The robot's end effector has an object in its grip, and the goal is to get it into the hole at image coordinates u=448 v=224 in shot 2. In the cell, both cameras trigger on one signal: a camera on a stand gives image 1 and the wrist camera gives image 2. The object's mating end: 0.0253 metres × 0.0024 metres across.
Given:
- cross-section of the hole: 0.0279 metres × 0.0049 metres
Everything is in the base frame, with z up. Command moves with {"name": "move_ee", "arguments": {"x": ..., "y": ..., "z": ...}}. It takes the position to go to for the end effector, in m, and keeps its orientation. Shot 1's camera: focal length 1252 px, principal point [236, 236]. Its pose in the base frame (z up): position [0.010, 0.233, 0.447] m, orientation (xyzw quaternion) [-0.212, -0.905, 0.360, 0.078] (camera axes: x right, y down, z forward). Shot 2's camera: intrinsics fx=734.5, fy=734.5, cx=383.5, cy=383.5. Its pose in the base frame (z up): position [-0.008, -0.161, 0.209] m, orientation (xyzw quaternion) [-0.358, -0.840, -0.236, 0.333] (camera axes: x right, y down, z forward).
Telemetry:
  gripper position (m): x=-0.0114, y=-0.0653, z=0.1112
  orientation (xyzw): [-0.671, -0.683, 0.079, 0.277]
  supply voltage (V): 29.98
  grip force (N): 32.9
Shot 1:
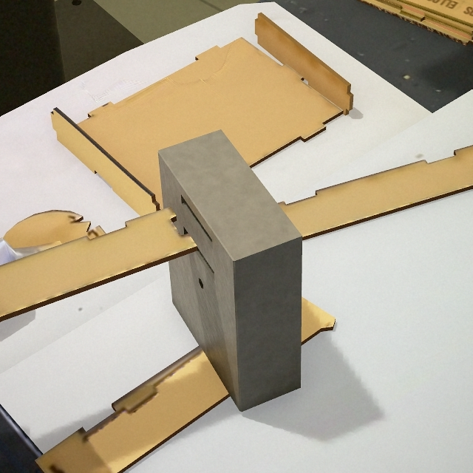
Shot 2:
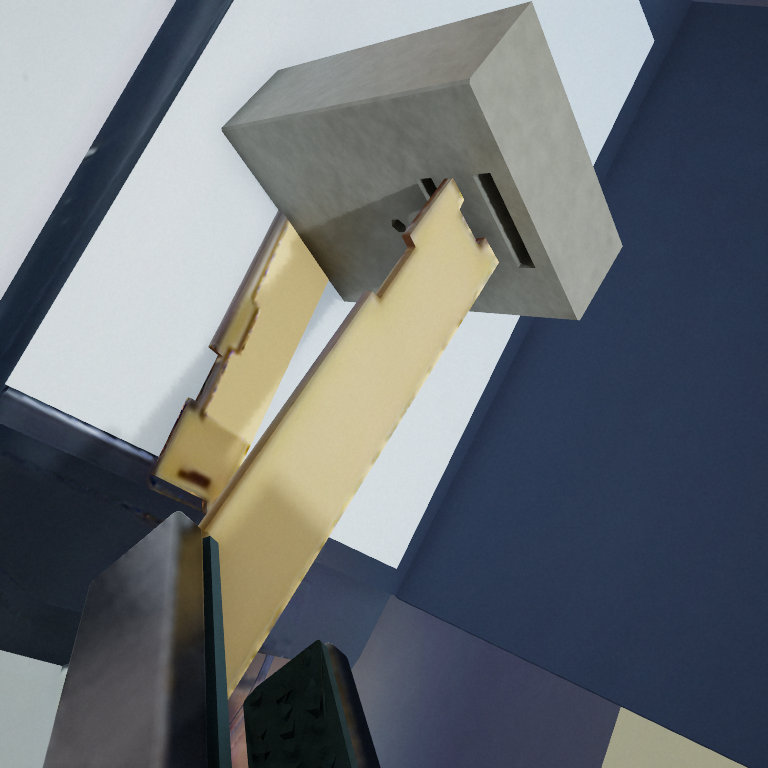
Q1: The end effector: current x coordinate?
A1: -0.0114

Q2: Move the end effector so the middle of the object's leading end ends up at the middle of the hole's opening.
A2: {"name": "move_ee", "arguments": {"x": -0.0151, "y": -0.0610, "z": 0.0996}}
